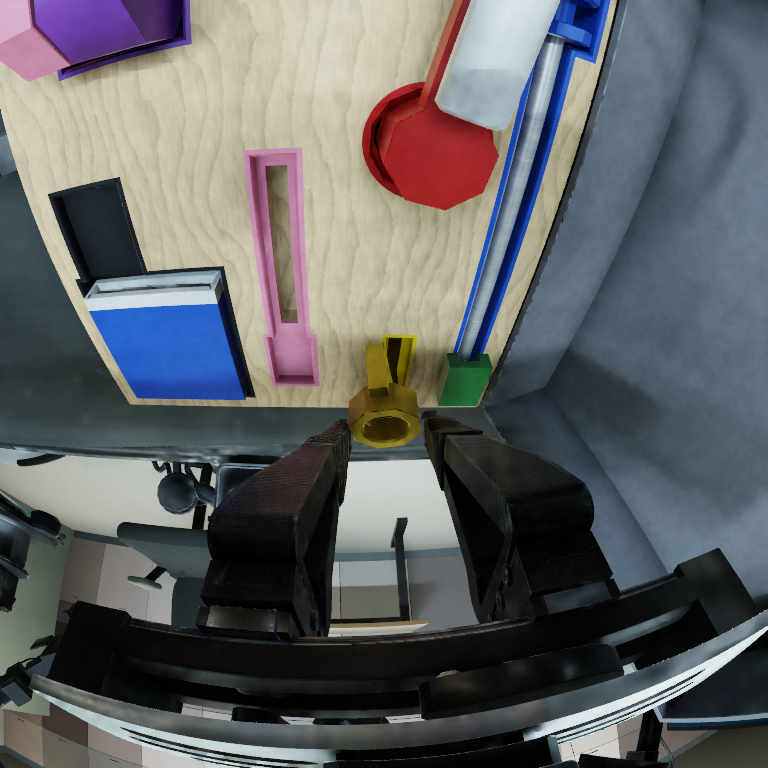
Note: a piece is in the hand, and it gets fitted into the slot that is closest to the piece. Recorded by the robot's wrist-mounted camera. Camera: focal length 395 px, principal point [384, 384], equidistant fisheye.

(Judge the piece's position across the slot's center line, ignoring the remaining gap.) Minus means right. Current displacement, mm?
5 mm
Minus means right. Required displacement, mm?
-5 mm
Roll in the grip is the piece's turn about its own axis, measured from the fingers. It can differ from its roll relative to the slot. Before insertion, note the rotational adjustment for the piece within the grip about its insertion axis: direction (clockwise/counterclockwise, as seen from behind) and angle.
Clockwise, 8°
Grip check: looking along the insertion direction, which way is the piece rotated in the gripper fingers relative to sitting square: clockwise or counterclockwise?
Counterclockwise
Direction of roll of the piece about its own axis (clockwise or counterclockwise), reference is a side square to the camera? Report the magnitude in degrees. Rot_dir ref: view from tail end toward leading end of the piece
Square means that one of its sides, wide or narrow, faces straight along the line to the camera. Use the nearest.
counterclockwise, 7°
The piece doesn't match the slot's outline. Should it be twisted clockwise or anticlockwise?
clockwise
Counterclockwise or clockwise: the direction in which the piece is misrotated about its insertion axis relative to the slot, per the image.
counterclockwise
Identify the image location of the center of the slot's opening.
[394, 371]
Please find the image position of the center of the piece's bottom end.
[382, 373]
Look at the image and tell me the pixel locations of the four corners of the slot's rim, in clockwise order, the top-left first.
[387, 338], [412, 338], [400, 399], [380, 399]
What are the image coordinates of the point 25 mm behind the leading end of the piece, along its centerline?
[385, 423]
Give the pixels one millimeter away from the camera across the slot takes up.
1.6
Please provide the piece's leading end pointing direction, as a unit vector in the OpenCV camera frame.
[-0.05, -0.78, 0.63]
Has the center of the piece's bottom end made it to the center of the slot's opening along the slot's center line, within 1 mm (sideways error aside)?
yes
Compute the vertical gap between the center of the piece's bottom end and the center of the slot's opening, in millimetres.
1 mm
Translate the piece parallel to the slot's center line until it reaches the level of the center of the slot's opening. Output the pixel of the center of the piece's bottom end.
[382, 372]
